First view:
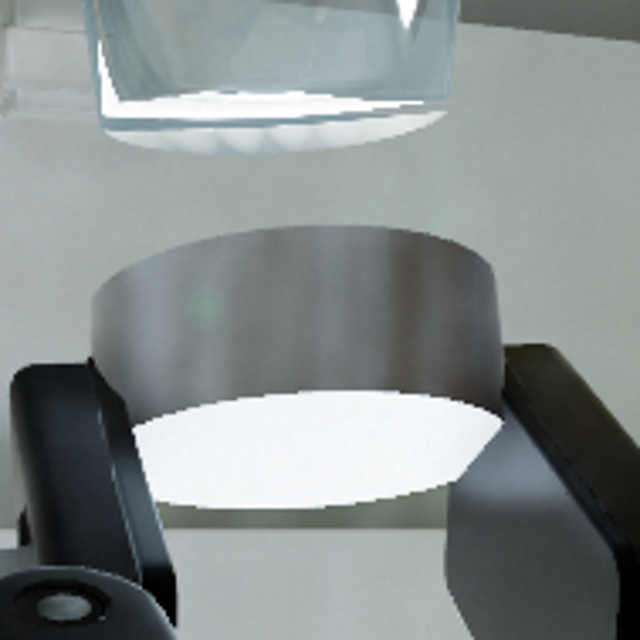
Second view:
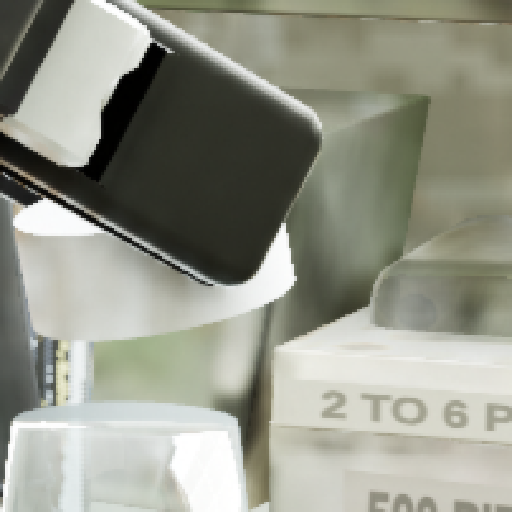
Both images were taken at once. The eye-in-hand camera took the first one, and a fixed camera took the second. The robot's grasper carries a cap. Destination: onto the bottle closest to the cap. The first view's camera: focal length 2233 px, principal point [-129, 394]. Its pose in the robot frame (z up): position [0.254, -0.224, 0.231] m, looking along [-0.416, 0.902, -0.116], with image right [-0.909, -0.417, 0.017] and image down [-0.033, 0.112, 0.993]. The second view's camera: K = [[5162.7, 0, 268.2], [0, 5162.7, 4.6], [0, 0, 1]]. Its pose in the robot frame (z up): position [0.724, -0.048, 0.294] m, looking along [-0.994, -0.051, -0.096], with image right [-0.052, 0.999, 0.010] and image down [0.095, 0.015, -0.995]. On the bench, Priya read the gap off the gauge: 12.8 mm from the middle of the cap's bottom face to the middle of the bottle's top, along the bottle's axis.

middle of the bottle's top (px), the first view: [273, 116]
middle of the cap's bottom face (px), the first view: [289, 300]
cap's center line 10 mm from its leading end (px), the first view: [299, 429]
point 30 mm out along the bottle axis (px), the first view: [289, 528]
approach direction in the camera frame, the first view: [-0.02, -0.99, 0.12]
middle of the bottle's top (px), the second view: [125, 421]
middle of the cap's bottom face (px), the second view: [163, 302]
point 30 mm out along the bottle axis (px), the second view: [127, 152]
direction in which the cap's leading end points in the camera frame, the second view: [0.17, 0.97, 0.17]
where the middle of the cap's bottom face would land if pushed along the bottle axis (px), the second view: [162, 416]
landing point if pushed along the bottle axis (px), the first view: [282, 132]

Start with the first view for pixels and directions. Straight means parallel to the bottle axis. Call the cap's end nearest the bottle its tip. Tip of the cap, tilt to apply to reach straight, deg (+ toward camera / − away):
11°

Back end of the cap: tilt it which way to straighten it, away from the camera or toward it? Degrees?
Away from the camera, 11°

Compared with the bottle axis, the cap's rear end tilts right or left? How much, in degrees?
right, 2°

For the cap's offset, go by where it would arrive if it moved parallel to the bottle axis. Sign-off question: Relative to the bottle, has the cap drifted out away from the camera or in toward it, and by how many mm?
Out away from the camera, 5 mm

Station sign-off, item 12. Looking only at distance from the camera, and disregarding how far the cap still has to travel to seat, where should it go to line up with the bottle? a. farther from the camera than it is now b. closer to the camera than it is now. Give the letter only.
b

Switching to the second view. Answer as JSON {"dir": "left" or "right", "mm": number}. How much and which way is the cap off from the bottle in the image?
{"dir": "right", "mm": 4}

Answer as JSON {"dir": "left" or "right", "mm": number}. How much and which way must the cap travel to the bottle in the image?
{"dir": "left", "mm": 4}

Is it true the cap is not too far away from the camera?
No

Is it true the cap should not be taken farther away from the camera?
Yes
